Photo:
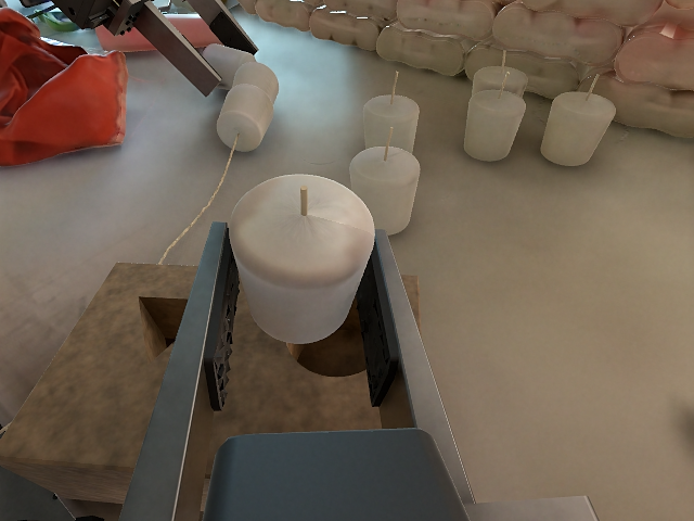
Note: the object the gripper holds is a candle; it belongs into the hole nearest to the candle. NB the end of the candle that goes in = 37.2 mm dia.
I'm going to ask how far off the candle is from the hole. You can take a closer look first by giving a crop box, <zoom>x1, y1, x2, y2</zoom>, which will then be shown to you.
<zoom>170, 150, 480, 460</zoom>
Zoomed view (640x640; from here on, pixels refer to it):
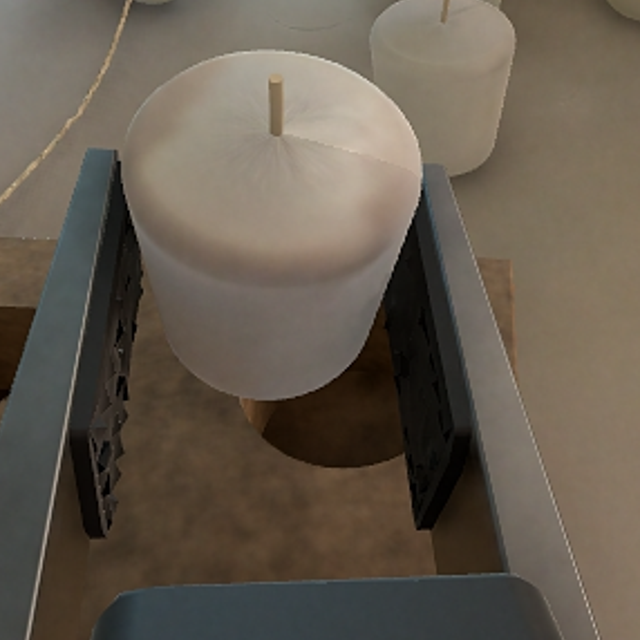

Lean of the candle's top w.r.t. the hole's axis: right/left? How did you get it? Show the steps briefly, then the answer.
Lower end at [268, 309]
50 mm back along its center line: [278, 82]
If it were straight, that would be at [220, 49]
The difference has a component of 54.3 px right
At about 8.58 px/mm, that's 54.3 / 8.58 = 6.3 mm
Its top leans asin(6.3 / 50) = 7° that way, so its lower end points left
=> Right

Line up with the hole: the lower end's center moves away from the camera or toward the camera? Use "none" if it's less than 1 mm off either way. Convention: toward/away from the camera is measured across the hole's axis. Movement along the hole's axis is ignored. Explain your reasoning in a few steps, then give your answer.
Lower end at [268, 309], hole at [346, 367]
Gap along the axis ≈ 14.8 mm
Pushed straight in, it lands at [277, 361]
Its miss has a component of 16.0 px away from the camera
Scale that way ≈ 4.76 px/mm
Offset = 16.0 / 4.76 = 3.4 mm
=> Toward

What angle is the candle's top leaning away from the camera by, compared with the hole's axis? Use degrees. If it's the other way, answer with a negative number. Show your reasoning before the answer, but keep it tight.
If it were straight, the candle would be seen about 39° from end-on
It's seen about 31° from end-on
Its top leans 39 - 31 = 8° toward the camera, so its lower end points away from the camera
=> -8
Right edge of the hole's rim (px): [454, 351]
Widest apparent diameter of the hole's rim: 220 px
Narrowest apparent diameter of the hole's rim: 184 px
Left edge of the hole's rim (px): [237, 383]
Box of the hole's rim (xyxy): [236, 283, 456, 467]
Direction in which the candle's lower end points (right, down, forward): [-0.12, 0.60, 0.79]
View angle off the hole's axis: 34 degrees
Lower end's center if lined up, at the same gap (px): [342, 315]
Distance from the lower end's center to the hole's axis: 12.3 mm
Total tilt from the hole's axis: 11 degrees
